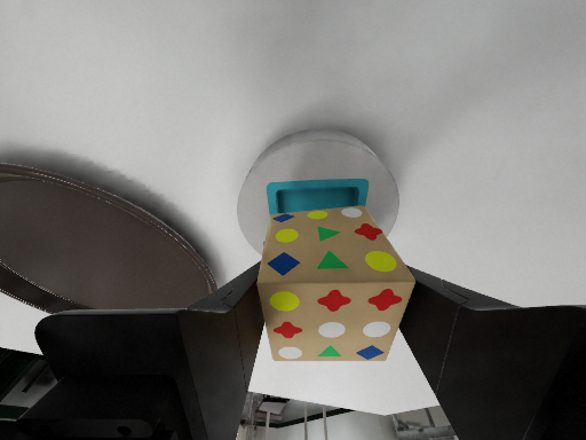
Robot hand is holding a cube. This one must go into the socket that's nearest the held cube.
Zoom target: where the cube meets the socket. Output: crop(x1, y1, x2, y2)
crop(230, 160, 460, 390)
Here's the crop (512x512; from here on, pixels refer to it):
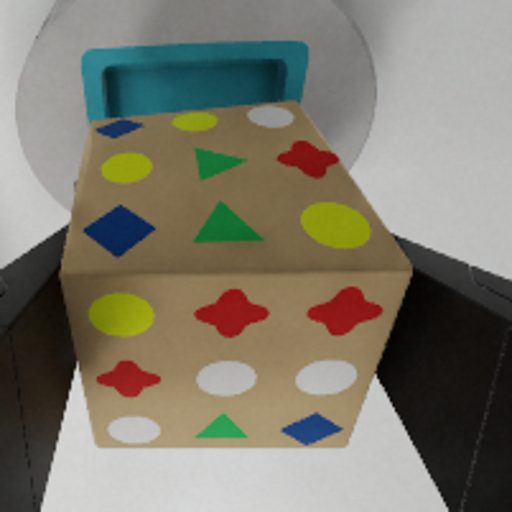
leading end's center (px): (197, 190)
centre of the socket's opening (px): (191, 137)
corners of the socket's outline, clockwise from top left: (95, 66), (289, 55), (268, 195), (116, 201)
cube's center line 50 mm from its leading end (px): (221, 345)
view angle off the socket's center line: 37.8°
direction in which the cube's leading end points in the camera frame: [0.02, -0.50, 0.87]
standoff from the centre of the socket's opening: 0.0251 m
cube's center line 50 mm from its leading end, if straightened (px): (218, 362)
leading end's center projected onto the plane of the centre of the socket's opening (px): (190, 139)

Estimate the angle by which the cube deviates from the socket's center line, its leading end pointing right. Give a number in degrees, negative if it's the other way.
-1.3

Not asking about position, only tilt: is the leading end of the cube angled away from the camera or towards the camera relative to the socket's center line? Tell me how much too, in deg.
away, 6.9°

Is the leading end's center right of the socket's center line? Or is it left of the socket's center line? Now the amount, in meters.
left, 0.0003 m

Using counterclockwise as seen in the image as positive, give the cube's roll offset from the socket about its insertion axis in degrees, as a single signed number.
2.8

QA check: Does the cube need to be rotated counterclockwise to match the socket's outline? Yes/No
No

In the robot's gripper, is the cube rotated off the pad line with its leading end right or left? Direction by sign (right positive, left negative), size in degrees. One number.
+0.3

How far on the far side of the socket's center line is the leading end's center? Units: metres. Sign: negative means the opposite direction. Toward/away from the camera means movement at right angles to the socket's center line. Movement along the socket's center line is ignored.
+0.0008
